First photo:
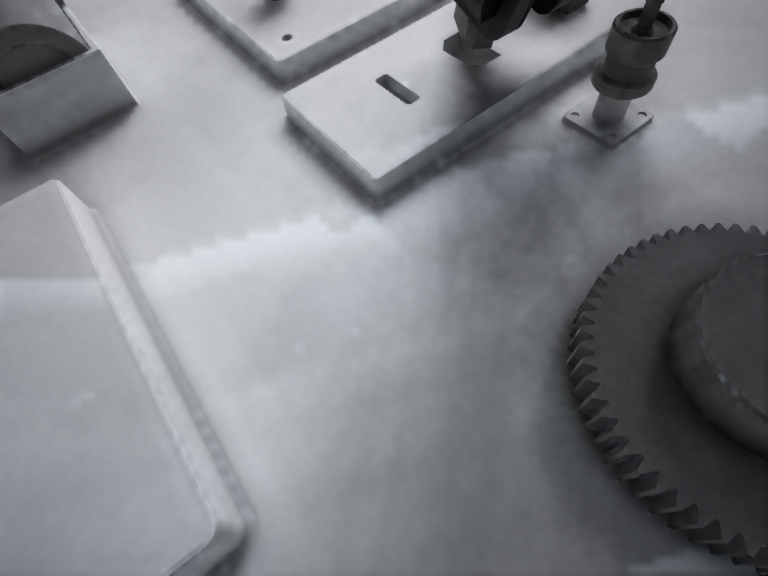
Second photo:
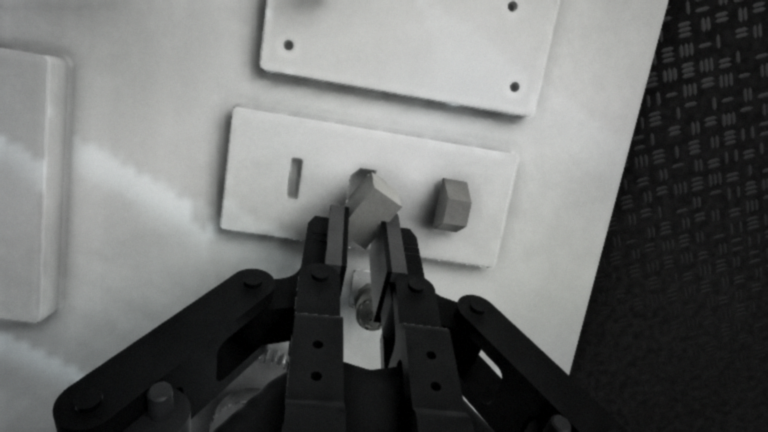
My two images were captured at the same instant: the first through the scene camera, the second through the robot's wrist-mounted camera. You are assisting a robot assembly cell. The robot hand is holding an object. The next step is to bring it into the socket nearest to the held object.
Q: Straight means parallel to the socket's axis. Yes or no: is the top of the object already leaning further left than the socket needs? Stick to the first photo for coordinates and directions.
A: no
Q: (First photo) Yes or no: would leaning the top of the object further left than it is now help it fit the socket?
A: yes
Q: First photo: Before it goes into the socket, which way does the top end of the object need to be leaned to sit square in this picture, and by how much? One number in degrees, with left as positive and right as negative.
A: 11°
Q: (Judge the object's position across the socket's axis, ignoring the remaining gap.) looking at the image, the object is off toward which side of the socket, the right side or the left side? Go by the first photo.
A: the right side
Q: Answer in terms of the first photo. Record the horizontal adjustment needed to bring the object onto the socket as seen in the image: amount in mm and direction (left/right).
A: 1 mm left
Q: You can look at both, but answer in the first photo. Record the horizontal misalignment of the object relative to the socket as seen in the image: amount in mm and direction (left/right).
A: 1 mm right
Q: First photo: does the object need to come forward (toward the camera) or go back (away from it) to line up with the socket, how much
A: forward, 2 mm
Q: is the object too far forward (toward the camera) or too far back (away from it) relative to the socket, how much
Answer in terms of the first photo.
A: too far back, 2 mm
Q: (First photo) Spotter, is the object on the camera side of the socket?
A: No
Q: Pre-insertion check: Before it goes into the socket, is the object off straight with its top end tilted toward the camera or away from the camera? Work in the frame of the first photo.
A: Its top end is tilted 7° toward the camera.
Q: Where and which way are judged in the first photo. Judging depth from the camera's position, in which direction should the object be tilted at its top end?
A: Away from the camera's position
